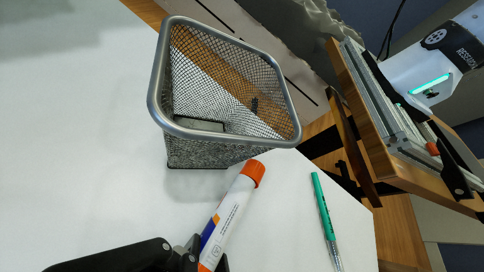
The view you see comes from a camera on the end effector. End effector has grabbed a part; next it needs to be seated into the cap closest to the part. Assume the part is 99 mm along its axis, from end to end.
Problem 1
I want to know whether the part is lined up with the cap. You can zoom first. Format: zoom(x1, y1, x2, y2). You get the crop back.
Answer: zoom(150, 130, 280, 260)
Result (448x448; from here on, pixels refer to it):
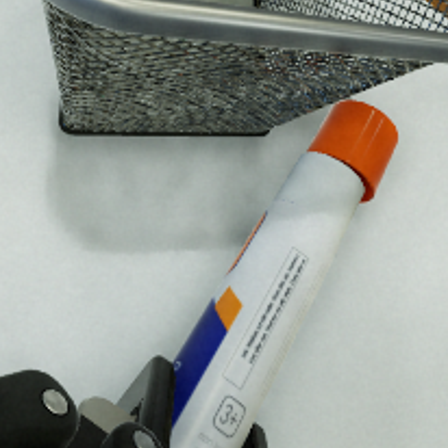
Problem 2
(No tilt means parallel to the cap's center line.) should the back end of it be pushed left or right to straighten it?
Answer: right
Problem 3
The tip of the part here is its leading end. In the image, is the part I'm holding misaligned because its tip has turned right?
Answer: Yes
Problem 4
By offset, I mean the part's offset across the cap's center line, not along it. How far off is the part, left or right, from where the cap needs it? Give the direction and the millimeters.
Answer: 2.3 mm left
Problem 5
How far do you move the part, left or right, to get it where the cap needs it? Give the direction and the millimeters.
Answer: 2.3 mm right
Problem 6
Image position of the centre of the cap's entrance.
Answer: (337, 178)
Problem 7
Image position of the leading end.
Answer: (330, 176)
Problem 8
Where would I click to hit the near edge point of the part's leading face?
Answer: (338, 160)
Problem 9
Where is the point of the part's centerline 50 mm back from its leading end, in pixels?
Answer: (251, 320)
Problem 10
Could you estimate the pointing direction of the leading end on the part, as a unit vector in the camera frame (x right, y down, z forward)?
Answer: [0.46, -0.62, 0.63]
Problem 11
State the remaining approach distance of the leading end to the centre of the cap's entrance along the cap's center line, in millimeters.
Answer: 0.6 mm
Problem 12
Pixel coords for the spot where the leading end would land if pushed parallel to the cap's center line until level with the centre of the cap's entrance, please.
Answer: (331, 174)
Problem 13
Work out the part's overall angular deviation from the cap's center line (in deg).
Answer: 2°
